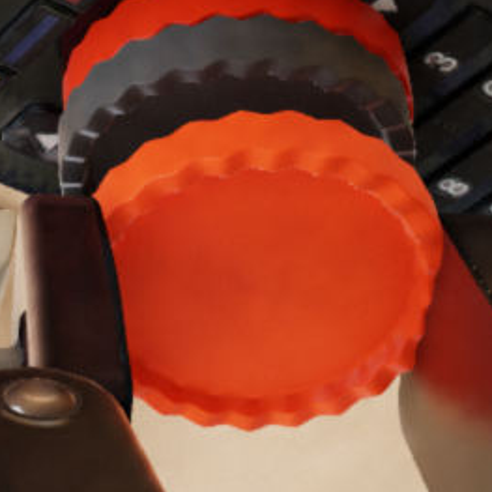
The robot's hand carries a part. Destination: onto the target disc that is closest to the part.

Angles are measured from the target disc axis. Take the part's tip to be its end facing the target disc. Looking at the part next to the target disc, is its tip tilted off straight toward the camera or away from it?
Its tip is tilted off away from the camera.
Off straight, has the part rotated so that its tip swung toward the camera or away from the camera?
Away from the camera
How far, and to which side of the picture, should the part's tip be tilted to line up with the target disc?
2° to the right
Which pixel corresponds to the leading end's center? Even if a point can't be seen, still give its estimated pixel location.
[252, 253]
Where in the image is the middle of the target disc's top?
[235, 179]
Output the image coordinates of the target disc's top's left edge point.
[59, 196]
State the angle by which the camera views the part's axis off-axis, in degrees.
42
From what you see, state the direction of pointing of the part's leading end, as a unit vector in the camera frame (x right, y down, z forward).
[0.05, -0.58, 0.82]
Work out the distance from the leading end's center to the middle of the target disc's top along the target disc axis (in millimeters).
8.7
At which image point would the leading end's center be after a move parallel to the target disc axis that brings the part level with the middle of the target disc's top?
[243, 177]
